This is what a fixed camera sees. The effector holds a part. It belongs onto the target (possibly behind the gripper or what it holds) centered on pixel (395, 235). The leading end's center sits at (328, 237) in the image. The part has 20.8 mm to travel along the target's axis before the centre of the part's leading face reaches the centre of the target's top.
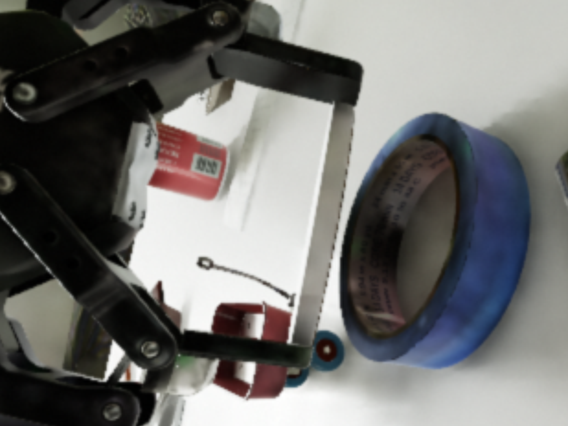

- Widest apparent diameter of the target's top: 256 px
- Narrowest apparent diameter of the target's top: 124 px
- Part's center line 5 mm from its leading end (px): (315, 234)
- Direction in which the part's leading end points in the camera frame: [0.96, 0.18, 0.20]
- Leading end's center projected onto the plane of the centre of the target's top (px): (374, 249)
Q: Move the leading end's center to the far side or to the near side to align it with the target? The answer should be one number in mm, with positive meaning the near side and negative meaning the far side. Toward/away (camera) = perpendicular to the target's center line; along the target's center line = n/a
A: 14.2
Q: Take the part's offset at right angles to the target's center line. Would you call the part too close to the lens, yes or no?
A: No
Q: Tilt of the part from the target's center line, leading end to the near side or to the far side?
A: Near side
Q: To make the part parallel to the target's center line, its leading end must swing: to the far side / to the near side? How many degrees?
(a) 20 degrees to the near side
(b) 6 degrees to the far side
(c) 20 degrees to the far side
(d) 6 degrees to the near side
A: c
